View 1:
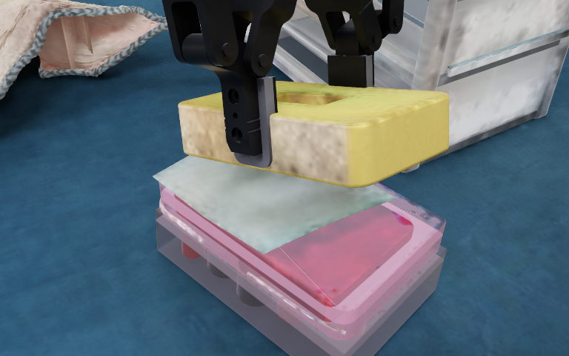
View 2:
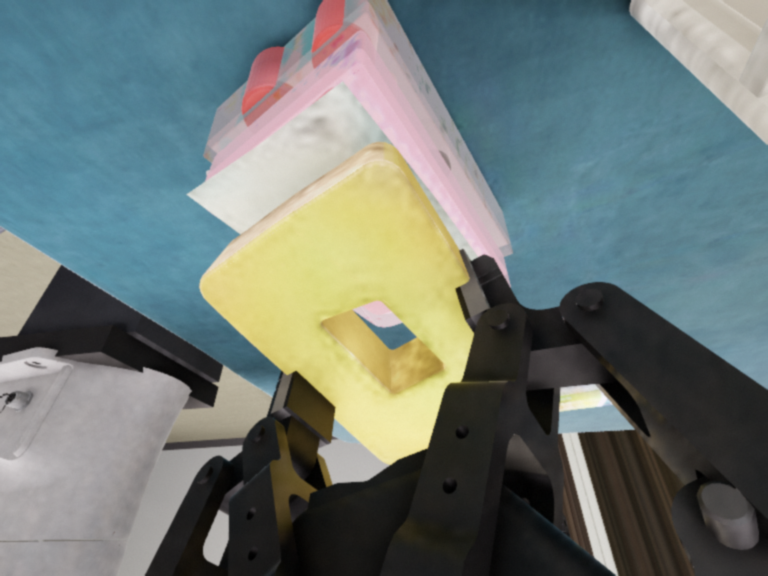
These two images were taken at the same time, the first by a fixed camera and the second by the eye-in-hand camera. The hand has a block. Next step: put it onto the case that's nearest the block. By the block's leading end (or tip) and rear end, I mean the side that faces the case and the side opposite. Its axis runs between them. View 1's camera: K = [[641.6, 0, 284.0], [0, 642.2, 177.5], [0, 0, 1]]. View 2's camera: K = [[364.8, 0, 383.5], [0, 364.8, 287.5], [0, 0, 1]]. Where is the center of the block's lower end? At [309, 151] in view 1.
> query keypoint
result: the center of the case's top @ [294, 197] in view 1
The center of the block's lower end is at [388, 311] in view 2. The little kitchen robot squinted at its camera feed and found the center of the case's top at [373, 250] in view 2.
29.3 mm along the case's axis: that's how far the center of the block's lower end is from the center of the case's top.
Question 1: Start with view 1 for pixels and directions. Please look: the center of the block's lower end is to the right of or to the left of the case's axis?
Right
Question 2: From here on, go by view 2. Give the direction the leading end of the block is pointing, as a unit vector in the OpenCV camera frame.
[0.00, -0.53, 0.85]
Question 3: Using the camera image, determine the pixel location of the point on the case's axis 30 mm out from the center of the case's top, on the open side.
[373, 311]
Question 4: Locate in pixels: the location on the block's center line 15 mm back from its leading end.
[388, 336]
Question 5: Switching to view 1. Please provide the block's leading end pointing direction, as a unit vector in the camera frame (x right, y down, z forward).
[0.07, 0.95, 0.29]
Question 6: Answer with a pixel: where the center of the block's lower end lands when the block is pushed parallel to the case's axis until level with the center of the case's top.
[306, 198]
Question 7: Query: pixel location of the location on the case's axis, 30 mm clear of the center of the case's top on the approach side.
[296, 149]
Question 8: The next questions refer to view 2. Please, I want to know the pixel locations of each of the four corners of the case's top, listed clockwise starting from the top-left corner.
[180, 195], [360, 62], [512, 290], [379, 331]
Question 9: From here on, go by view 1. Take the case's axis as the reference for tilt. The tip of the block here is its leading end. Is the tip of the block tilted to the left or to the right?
The tip is tilted to the right.
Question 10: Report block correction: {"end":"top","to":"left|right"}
{"end":"top","to":"right"}
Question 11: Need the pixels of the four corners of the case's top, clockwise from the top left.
[147, 177], [257, 113], [448, 219], [346, 317]
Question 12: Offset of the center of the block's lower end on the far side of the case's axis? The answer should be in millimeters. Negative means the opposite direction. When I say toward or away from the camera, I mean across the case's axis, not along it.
+0.5
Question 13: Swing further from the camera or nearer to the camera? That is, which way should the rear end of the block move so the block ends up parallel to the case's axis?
Nearer
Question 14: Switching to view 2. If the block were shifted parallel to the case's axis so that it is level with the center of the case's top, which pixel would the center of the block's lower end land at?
[387, 252]
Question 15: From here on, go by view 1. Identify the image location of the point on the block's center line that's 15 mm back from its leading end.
[307, 119]
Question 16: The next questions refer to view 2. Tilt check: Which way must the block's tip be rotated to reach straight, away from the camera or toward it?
The tip must be rotated 23.8° toward the camera.
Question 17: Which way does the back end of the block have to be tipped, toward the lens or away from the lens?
Away from the lens
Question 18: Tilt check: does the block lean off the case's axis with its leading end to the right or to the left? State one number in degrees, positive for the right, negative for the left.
+0.2
